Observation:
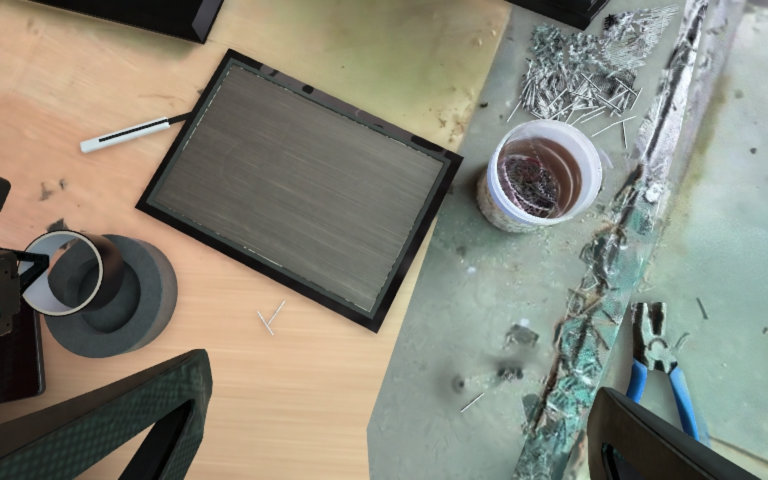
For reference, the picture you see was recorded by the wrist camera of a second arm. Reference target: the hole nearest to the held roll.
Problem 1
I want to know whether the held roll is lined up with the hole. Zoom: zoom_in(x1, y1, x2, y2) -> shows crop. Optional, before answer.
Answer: zoom_in(0, 170, 220, 390)
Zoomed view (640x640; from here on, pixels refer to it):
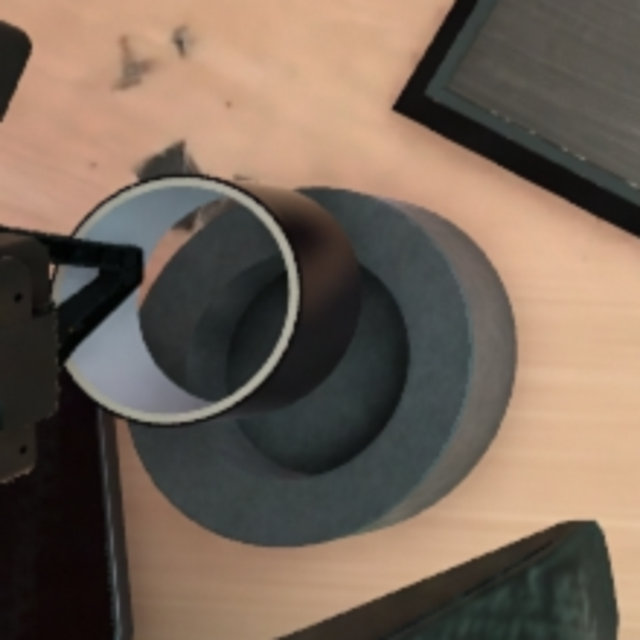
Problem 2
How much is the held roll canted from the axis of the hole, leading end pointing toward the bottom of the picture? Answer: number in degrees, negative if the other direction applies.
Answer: -3
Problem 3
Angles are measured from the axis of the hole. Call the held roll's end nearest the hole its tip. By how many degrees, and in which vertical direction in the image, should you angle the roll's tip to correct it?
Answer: 3° down
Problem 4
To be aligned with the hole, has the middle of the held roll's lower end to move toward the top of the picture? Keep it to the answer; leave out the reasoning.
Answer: no
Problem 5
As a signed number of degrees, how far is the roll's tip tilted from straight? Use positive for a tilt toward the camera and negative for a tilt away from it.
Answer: -2°
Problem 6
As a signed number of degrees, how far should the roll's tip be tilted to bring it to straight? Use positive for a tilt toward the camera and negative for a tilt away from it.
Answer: +2°
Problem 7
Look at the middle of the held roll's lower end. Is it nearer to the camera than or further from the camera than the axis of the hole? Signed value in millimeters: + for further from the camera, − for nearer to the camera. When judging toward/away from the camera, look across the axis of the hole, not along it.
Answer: 8
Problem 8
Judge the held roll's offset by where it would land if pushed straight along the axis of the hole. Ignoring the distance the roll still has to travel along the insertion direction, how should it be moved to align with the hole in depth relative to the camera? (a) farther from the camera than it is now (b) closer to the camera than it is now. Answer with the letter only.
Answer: b
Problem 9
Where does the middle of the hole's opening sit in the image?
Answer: (297, 363)
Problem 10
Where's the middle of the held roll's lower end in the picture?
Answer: (244, 299)
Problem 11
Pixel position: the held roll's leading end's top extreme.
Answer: (254, 182)
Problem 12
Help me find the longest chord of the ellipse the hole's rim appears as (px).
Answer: 238 px
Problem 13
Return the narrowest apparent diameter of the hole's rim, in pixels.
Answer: 213 px
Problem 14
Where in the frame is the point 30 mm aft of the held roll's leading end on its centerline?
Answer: (174, 299)
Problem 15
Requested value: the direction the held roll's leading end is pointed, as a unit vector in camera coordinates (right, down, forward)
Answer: [-0.01, 0.08, 1.00]
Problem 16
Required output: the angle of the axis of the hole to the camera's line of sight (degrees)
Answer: 38 degrees
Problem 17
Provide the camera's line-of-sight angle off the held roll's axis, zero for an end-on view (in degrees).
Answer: 38 degrees
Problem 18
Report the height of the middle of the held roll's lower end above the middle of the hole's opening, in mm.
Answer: 19 mm
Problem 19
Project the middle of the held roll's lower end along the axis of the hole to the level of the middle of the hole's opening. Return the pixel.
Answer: (284, 301)
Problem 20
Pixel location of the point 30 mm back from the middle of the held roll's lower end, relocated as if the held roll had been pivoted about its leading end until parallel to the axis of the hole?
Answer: (171, 294)
